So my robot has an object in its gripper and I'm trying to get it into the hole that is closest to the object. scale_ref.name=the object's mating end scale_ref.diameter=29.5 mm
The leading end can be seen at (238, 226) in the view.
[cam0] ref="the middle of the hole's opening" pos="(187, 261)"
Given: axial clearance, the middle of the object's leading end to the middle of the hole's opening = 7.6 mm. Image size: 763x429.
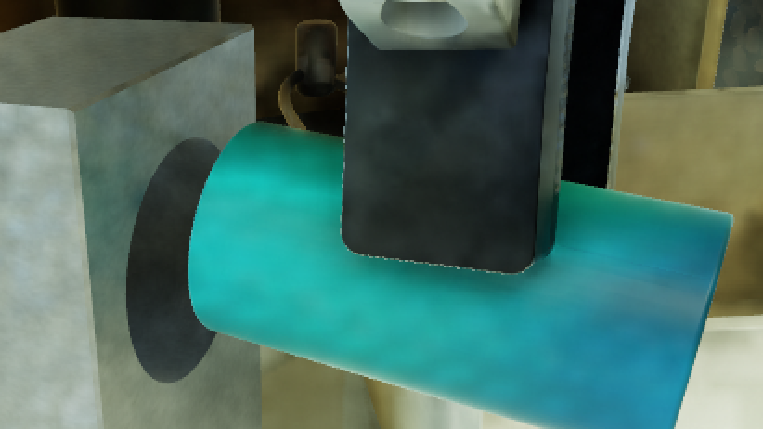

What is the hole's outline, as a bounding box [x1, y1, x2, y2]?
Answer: [126, 137, 237, 382]
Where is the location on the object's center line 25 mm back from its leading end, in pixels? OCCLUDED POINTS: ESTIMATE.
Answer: (413, 270)
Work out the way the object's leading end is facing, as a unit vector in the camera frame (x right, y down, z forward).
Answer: [-0.87, -0.25, 0.42]
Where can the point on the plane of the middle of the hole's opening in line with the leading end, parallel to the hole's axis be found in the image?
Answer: (188, 220)
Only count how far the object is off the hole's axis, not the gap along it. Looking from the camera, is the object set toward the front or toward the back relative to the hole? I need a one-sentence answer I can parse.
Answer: It is set toward the front.
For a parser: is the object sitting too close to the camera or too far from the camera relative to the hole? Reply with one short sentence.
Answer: It is too close to the camera.
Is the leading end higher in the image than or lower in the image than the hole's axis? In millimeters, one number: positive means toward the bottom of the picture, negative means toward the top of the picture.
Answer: -5.8
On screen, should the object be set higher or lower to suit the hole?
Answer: lower
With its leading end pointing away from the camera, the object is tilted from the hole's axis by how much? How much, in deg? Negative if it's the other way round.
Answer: 0.5
